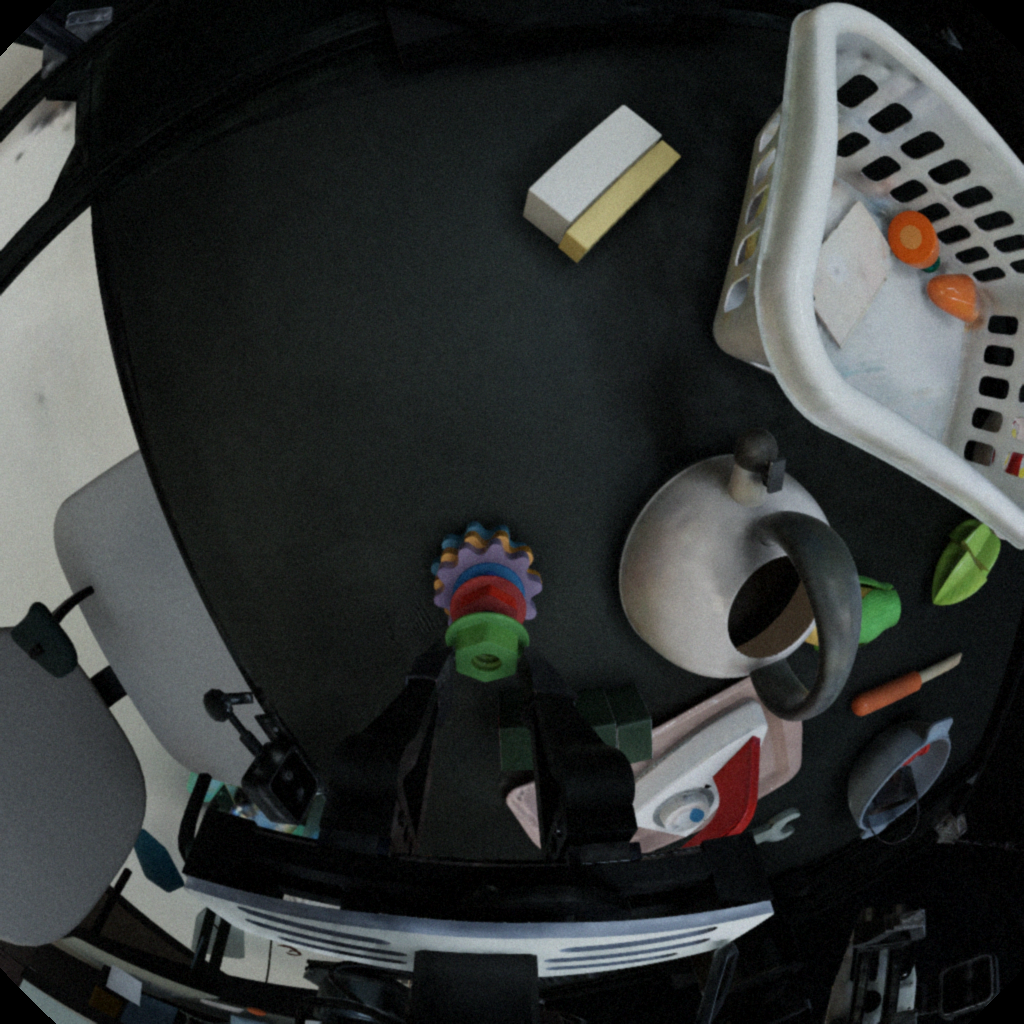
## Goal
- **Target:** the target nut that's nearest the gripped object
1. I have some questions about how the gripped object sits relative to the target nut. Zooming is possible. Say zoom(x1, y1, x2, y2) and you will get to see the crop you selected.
zoom(420, 550, 550, 680)
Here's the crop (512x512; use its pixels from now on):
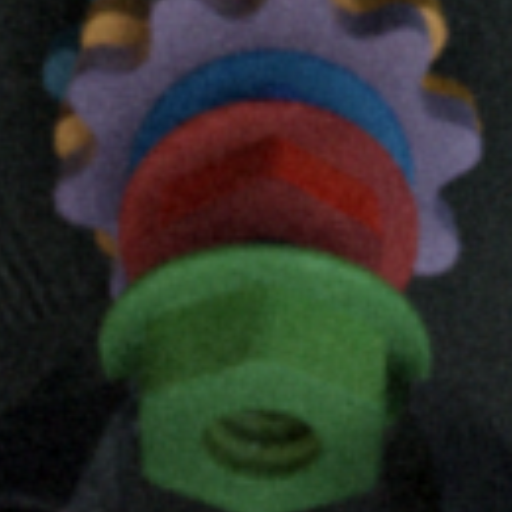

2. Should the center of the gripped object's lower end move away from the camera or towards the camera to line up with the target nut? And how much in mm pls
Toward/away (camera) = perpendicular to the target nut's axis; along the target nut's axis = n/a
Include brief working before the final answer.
Leading end at (265, 348), target nut at (268, 288)
Gap along the axis ≈ 9.8 mm
Pushed straight on, it lands at (265, 302)
Its miss has a component of 14.0 px away from the camera
Scale that way ≈ 7.89 px/mm
Offset = 14.0 / 7.89 = 1.8 mm
Answer: 1.8 mm towards

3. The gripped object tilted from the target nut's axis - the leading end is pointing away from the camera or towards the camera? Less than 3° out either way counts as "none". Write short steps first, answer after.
Leading end at (265, 348)
10 mm back along its center line: (261, 423)
If it were straight, that would be at (265, 398)
The difference has a component of 27.9 px away from the camera
At about 8.21 px/mm, that's 27.9 / 8.21 = 3.4 mm
Its rear end leans asin(3.4 / 10) = 20° that way, so its leading end points towards the camera
Answer: Towards

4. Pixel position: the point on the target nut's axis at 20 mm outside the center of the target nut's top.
(269, 385)

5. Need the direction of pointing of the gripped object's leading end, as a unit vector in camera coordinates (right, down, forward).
[0.00, -0.58, 0.81]

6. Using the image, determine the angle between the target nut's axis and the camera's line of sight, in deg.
29
